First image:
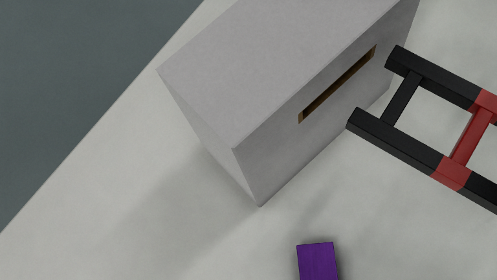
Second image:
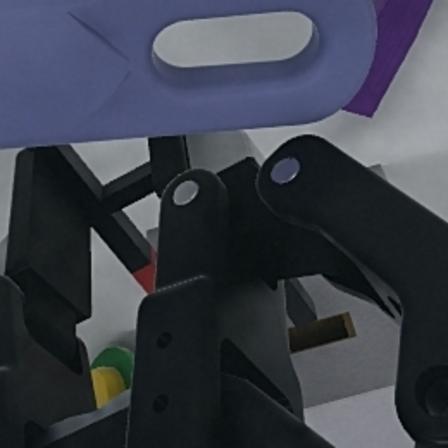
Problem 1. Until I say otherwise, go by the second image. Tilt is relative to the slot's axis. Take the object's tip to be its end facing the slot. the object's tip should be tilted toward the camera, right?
no

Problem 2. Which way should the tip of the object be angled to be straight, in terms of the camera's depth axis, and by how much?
Away from the camera, 4°

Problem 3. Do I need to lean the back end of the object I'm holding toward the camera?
Yes.

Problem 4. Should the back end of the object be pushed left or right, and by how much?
Right, 14°

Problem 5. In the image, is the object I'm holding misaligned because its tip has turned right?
Yes

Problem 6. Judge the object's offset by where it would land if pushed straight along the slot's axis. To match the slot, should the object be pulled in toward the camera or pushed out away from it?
Pushed out

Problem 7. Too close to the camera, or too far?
Too close.

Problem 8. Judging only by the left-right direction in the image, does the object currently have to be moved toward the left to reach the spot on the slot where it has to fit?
No

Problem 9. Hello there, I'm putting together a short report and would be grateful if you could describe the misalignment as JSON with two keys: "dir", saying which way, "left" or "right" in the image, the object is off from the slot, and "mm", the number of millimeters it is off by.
{"dir": "left", "mm": 5.9}
